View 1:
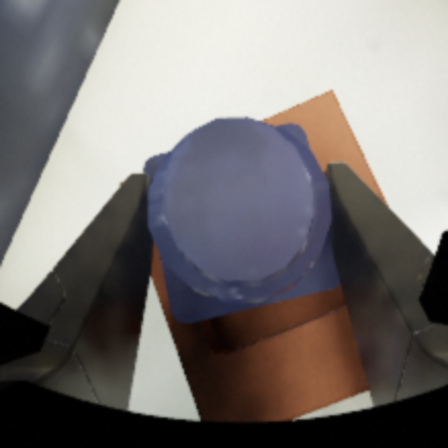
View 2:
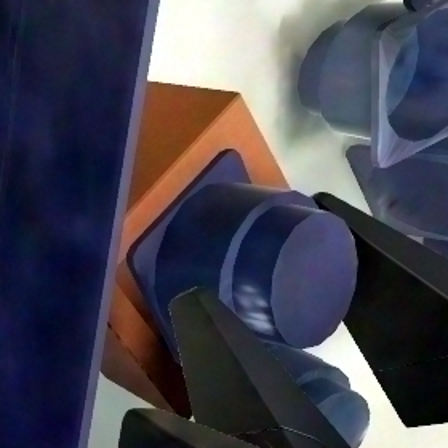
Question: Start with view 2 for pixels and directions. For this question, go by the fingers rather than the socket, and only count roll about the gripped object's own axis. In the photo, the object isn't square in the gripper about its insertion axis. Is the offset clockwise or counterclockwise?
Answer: Counterclockwise
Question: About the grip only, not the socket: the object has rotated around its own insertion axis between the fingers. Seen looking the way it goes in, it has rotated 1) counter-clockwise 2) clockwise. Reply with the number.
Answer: 1
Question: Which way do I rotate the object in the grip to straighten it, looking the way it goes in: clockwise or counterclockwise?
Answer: clockwise
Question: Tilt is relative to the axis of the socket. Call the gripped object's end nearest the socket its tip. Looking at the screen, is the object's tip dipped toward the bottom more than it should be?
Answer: Yes
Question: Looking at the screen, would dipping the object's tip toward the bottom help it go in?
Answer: No
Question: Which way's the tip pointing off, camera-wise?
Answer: Toward the camera.
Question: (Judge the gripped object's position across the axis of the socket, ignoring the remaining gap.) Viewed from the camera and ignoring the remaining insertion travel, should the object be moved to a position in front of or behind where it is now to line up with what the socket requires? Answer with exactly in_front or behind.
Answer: behind
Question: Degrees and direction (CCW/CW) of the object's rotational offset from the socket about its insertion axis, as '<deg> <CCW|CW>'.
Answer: 8 CW
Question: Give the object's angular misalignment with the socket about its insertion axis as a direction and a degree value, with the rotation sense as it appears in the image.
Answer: clockwise 8 deg
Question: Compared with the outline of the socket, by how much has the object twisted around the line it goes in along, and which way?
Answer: Clockwise, 8°.
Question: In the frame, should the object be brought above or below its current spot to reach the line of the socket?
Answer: Below
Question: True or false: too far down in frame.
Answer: False
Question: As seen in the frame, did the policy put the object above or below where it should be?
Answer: Above
